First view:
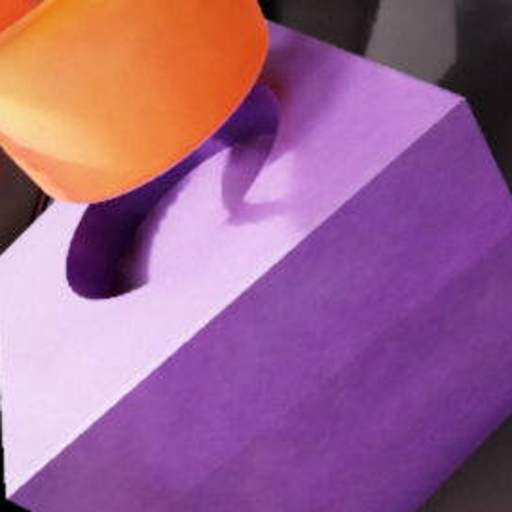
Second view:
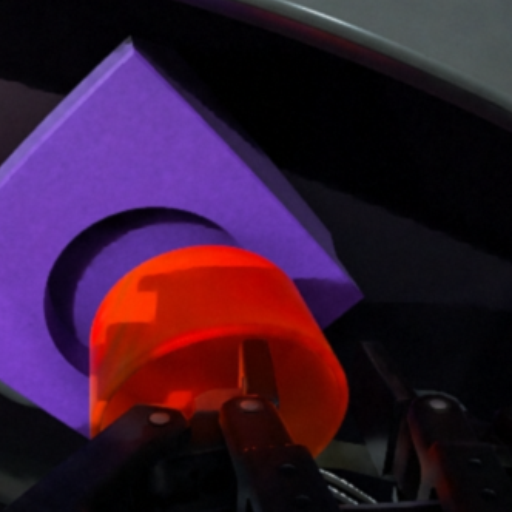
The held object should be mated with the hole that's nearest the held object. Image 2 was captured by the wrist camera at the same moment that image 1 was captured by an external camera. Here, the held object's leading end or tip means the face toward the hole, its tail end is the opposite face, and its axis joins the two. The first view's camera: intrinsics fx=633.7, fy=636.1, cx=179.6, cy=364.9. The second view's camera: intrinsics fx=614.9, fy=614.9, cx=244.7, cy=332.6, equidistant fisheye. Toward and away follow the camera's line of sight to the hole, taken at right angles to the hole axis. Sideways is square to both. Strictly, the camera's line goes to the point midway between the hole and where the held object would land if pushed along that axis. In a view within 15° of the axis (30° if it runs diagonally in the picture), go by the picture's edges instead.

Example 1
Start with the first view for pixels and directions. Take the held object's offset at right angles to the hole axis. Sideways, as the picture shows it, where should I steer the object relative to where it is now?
Further left
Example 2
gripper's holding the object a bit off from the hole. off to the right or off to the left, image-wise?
to the right
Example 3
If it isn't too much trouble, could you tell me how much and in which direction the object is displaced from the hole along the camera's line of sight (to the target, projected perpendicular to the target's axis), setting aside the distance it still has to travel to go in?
6.7 mm away from the camera
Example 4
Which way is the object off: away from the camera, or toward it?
away
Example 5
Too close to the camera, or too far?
Too far.
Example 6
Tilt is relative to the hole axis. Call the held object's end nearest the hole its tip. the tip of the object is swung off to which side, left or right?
left
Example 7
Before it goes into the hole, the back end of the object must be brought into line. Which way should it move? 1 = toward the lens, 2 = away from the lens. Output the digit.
2
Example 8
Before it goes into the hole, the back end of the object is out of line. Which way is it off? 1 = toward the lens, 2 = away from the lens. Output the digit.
1
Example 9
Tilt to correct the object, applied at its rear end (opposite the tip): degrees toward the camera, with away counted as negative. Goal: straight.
-3°
